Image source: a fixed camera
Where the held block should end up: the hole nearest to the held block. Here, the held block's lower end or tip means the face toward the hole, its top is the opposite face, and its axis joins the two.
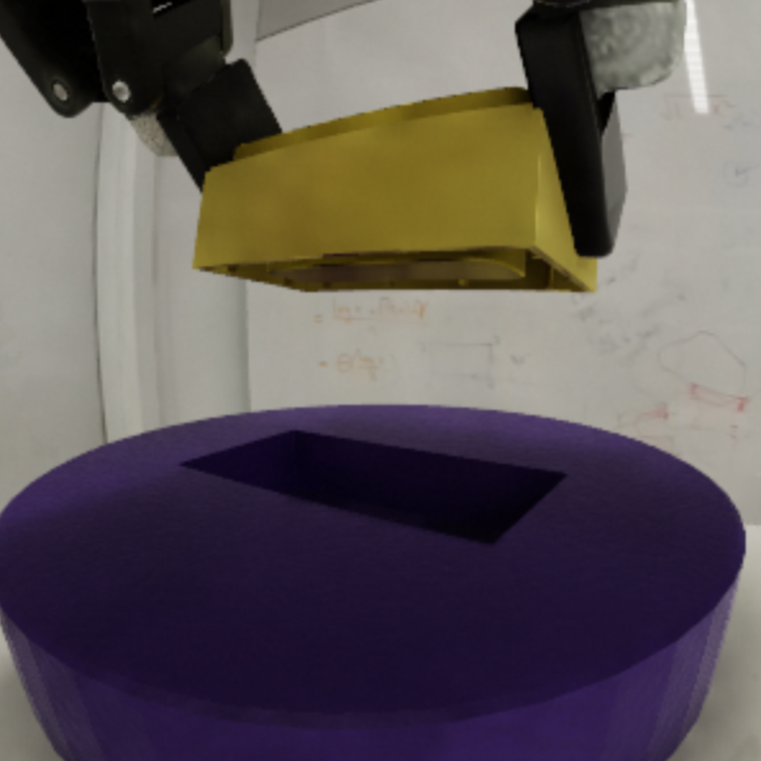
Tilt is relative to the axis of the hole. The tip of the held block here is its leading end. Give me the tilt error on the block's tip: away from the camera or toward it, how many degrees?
Toward the camera, 7°
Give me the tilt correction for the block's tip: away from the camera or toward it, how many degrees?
Away from the camera, 7°
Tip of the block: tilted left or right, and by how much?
Left by 5°
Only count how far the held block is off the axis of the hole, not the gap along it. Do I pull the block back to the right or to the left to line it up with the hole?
left
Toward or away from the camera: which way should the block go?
Away from the camera
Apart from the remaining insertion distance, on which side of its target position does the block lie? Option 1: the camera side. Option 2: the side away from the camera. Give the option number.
1
